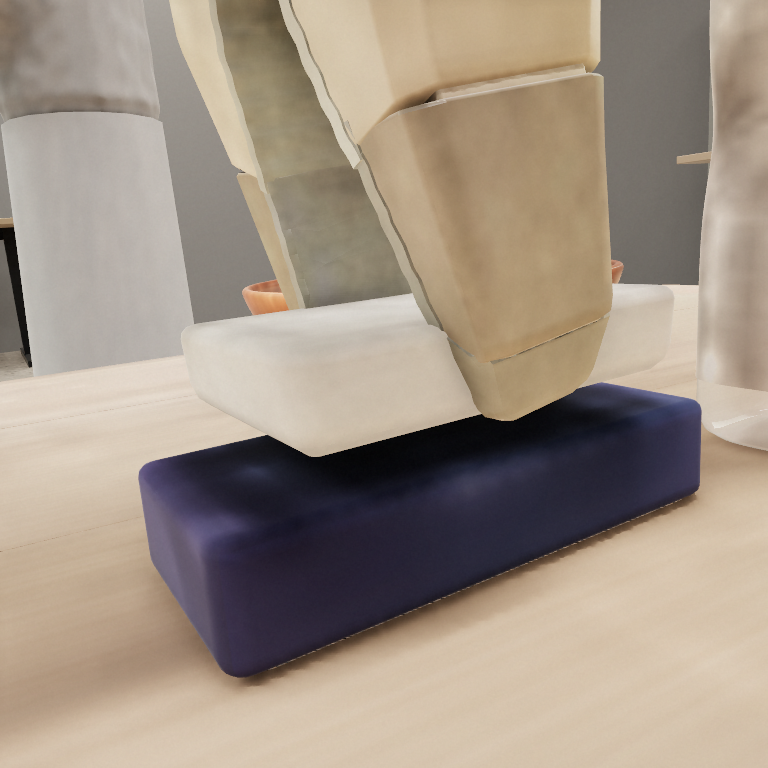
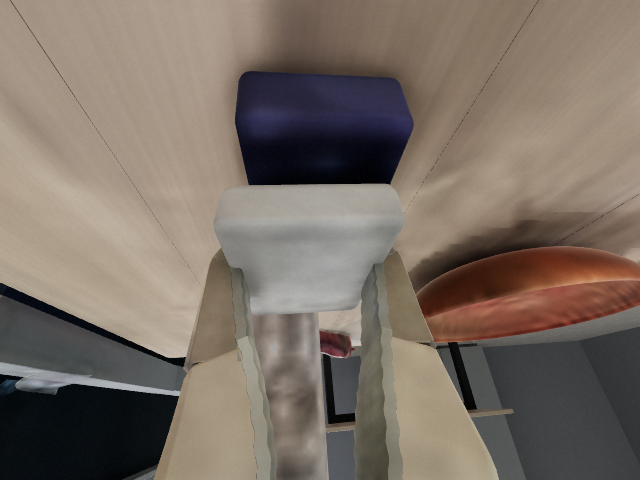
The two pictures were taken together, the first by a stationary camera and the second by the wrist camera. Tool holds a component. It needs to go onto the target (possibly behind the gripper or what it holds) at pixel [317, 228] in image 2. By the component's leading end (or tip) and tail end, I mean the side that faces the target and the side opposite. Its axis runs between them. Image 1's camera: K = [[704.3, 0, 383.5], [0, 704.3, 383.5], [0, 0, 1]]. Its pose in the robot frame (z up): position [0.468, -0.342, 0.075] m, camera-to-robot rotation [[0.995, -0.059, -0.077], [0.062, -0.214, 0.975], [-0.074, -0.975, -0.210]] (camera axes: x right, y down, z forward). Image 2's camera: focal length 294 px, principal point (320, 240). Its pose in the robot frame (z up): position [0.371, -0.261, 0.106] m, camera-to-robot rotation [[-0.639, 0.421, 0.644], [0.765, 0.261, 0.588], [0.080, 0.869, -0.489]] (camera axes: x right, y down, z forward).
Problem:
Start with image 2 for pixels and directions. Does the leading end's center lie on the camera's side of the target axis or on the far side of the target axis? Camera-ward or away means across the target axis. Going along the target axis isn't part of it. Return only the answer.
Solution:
Camera's side

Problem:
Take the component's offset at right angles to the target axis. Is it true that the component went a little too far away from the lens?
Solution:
No

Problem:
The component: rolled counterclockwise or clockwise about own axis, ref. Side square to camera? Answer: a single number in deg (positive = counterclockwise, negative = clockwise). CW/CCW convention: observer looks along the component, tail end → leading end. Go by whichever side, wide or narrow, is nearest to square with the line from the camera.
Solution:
-3.8

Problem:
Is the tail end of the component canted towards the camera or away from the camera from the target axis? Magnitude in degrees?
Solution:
0.5° towards

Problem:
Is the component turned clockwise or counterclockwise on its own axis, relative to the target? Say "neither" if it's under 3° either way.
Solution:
neither
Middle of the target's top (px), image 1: (435, 428)
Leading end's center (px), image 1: (432, 390)
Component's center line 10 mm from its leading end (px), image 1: (429, 348)
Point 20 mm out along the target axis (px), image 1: (430, 348)
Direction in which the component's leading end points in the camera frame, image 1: [0.08, 0.97, 0.21]
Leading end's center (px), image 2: (307, 244)
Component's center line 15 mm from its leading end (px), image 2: (309, 272)
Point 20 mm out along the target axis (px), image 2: (320, 263)
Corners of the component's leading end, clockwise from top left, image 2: (229, 182), (388, 179), (349, 277), (258, 282)
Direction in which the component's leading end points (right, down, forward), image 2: [-0.08, -0.86, 0.50]
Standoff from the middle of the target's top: 11.3 mm
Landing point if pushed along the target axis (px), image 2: (306, 224)
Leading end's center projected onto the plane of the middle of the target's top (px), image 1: (435, 437)
